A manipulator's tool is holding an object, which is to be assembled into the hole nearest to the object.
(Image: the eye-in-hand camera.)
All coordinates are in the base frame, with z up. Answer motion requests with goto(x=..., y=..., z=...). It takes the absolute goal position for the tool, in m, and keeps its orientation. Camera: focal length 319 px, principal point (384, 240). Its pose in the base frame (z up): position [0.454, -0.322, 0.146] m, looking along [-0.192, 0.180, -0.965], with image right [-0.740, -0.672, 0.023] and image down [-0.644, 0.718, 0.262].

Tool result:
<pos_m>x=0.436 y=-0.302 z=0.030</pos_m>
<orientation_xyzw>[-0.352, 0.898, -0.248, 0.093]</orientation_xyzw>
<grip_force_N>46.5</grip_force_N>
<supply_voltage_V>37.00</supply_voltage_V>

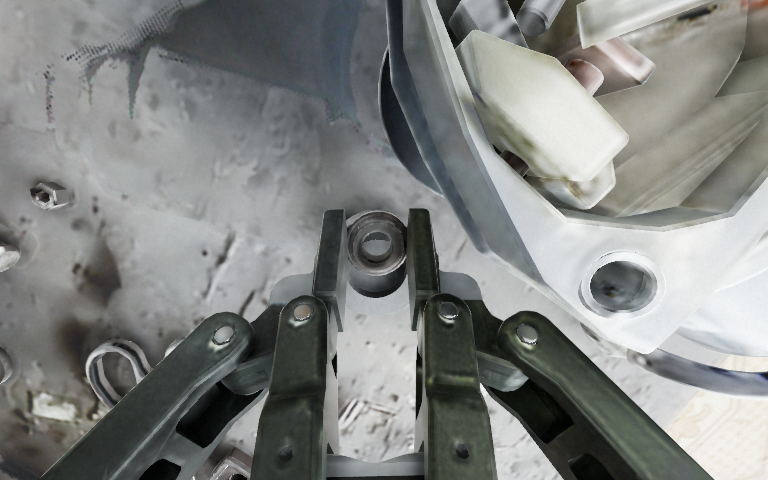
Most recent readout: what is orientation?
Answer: [-0.352, 0.898, -0.248, 0.093]
